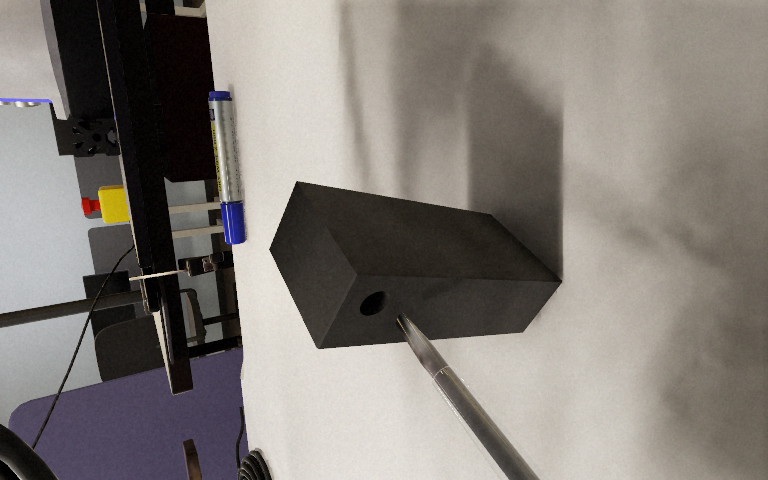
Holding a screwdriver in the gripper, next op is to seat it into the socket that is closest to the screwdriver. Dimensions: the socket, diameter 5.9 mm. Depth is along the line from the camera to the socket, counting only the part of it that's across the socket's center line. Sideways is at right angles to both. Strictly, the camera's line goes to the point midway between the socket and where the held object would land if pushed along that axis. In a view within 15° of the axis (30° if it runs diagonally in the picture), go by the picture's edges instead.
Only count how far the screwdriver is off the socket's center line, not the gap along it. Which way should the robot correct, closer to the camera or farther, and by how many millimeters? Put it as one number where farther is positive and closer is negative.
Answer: -4.7 mm

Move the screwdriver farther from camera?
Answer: No

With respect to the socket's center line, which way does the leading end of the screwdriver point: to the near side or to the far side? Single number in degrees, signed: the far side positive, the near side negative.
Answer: 0

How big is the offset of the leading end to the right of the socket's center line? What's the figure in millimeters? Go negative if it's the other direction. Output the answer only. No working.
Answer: 2.2

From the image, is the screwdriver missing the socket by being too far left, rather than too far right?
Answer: No

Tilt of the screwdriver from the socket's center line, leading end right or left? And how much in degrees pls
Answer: left, 3 deg

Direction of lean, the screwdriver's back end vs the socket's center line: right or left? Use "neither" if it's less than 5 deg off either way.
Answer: neither
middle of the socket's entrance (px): [374, 303]
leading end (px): [398, 317]
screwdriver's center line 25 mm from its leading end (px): [487, 431]
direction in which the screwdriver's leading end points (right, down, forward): [-0.50, -0.57, 0.65]
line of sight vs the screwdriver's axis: 58 deg
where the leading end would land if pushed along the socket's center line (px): [393, 309]
